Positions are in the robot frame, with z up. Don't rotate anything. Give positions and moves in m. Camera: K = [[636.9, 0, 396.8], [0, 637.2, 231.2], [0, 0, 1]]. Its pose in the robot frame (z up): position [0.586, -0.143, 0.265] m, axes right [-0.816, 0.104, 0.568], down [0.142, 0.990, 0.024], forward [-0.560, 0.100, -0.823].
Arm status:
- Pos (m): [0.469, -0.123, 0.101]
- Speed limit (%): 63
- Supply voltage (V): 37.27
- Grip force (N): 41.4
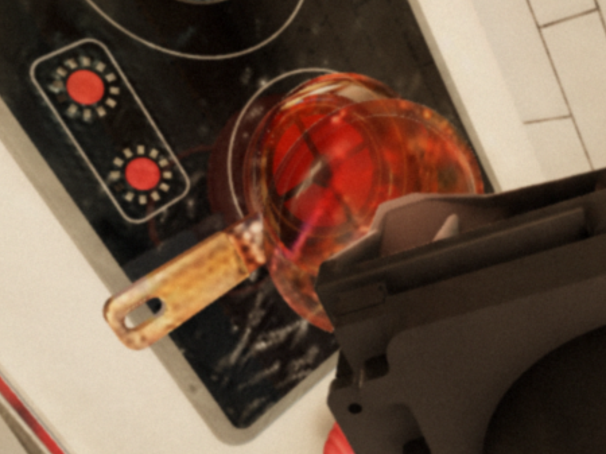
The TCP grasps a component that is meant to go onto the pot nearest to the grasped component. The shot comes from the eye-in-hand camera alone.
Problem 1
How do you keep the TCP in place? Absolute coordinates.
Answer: [0.469, -0.123, 0.101]
